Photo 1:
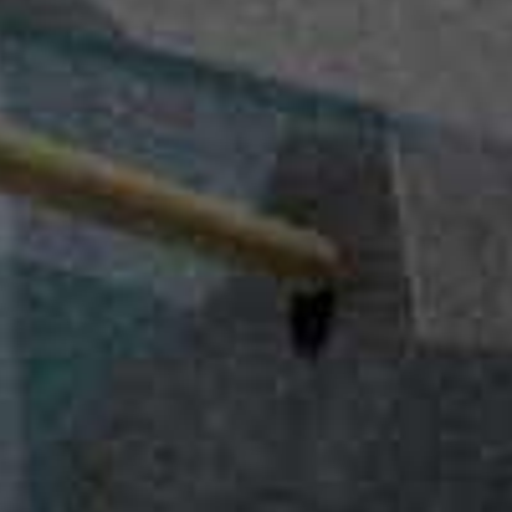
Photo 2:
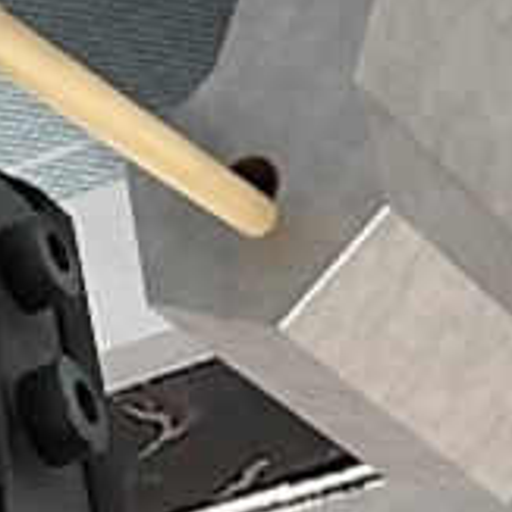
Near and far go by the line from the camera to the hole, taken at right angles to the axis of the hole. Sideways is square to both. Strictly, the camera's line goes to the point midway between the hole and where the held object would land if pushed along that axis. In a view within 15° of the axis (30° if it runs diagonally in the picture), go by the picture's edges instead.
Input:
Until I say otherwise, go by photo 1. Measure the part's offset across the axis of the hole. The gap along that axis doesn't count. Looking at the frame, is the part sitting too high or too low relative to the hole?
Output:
Too high
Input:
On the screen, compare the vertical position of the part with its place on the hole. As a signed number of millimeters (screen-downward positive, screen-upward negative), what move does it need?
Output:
+3.7 mm
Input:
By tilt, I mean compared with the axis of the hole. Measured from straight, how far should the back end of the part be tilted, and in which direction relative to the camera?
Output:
2°, away from the camera
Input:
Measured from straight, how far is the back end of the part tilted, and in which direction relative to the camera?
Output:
2°, toward the camera
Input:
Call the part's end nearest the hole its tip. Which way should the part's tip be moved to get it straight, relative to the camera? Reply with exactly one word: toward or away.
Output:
toward
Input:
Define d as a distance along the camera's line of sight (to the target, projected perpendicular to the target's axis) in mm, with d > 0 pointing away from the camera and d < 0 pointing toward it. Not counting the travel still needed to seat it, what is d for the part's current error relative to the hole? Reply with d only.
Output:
-1.9
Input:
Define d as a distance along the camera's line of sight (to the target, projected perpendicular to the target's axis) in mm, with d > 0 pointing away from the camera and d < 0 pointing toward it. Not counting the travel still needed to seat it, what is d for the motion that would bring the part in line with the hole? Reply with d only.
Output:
1.9
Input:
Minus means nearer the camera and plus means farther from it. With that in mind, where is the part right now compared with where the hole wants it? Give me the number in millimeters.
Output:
-1.9 mm
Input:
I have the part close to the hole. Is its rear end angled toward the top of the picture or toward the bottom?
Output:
Top
